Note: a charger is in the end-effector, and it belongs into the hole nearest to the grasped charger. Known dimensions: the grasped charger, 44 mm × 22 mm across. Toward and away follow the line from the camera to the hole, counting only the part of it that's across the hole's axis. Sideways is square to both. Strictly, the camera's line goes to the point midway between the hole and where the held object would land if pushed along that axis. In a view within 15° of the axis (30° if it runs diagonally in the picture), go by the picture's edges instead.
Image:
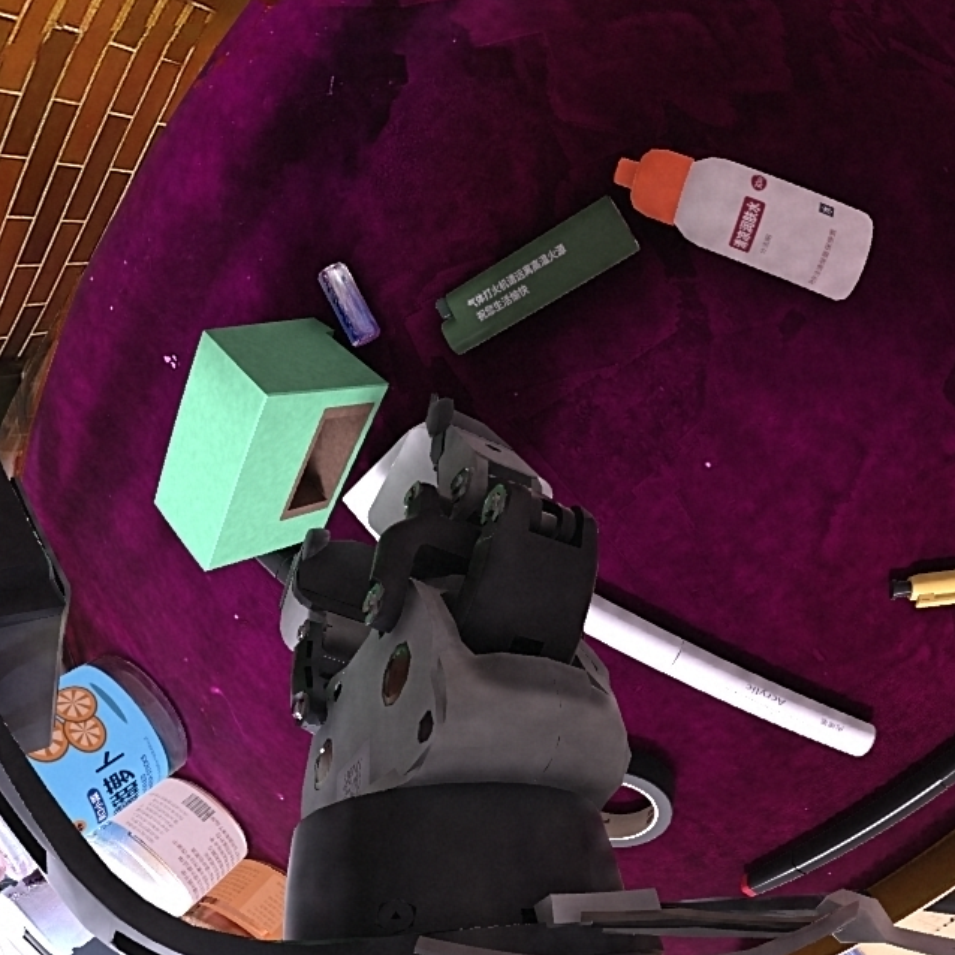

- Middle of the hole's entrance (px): [326, 462]
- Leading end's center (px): [405, 466]
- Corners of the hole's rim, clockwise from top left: [325, 418], [366, 413], [327, 500], [287, 510]
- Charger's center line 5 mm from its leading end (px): [416, 475]
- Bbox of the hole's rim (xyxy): [287, 413, 366, 510]
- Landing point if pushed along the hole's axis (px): [342, 412]

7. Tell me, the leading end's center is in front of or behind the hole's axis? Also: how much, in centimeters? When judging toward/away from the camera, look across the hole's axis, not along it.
1.64 cm in front

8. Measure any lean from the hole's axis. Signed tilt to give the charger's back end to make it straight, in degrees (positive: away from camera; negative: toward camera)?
-4°

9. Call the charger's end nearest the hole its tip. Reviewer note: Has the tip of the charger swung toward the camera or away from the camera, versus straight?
The tip has swung 4° toward the camera.

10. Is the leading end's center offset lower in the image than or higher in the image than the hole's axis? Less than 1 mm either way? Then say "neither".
Higher

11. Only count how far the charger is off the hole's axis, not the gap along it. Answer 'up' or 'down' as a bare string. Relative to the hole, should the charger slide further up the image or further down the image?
down
